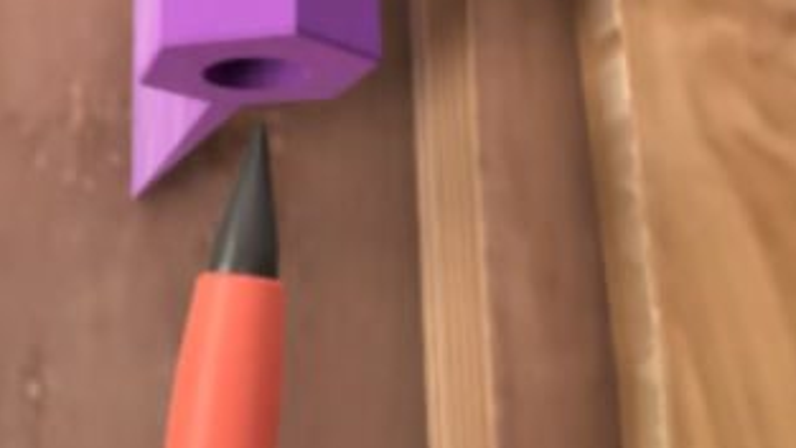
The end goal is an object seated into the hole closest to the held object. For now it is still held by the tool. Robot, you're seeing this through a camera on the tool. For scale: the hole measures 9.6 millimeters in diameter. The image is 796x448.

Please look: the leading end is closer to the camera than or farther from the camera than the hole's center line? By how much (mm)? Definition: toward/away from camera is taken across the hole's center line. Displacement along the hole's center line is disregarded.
Closer, 2.5 mm
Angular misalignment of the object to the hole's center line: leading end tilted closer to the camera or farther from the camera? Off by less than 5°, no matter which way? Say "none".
none
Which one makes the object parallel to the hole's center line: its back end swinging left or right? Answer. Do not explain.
Right
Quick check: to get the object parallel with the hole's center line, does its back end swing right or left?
Right
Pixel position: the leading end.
(261, 121)
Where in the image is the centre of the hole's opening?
(255, 74)
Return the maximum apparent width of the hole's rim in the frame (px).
108 px
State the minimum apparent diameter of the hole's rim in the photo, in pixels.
32 px
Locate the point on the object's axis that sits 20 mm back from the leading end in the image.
(232, 357)
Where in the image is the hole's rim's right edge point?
(310, 73)
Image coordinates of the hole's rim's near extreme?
(255, 57)
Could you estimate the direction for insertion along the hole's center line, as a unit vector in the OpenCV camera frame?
[-0.01, -0.98, 0.21]
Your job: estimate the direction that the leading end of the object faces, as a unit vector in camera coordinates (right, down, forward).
[0.12, -0.97, 0.22]
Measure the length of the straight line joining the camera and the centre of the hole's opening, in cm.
8.8 cm
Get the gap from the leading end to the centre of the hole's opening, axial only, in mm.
5.0 mm
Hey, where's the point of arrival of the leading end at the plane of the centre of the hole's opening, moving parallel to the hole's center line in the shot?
(260, 65)
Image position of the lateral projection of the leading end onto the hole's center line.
(256, 129)
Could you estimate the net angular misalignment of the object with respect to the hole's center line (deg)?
7°
